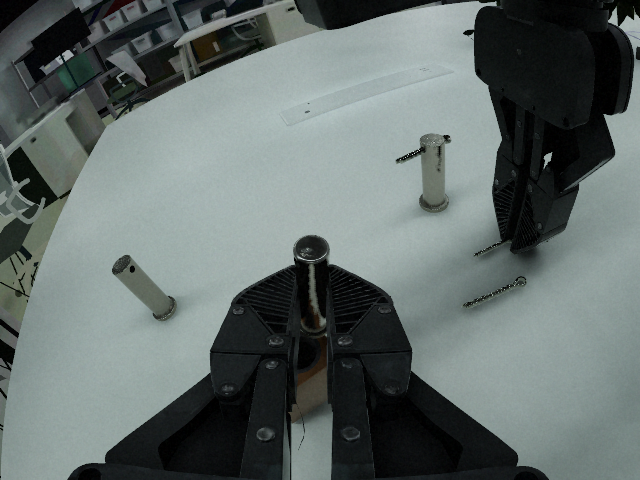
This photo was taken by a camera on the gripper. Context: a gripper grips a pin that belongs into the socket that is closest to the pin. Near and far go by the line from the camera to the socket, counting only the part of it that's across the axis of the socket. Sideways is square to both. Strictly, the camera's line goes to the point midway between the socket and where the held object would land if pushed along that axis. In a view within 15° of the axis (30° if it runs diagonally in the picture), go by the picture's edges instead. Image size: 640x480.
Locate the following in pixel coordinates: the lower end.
(314, 323)
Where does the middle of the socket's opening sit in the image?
(298, 352)
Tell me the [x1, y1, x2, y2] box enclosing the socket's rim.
[281, 336, 316, 369]
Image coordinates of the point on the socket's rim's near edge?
(307, 366)
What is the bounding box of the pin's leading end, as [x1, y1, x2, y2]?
[296, 308, 331, 339]
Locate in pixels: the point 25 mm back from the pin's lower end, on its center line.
(313, 300)
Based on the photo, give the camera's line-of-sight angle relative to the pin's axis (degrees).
26
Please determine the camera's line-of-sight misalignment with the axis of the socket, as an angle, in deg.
29
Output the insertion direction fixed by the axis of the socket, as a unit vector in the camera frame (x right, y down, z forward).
[0.24, 0.67, 0.71]
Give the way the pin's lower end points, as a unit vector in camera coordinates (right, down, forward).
[0.00, 0.65, 0.76]
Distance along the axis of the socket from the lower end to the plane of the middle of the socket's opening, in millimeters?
7 mm
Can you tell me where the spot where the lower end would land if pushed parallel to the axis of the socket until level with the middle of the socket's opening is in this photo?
(317, 329)
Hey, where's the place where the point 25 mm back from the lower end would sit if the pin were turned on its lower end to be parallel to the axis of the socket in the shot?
(300, 298)
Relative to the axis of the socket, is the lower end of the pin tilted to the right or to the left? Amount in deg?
10 deg left
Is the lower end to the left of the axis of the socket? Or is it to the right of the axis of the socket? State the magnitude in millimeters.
15 mm right
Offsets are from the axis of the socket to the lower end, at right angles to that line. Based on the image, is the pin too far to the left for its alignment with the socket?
No
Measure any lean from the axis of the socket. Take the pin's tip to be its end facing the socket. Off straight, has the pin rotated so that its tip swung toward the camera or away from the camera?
Away from the camera
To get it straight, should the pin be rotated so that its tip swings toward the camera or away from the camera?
Toward the camera
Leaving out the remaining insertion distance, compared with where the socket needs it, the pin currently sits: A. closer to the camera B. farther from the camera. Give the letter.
B
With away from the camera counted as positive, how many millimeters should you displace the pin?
-6 mm
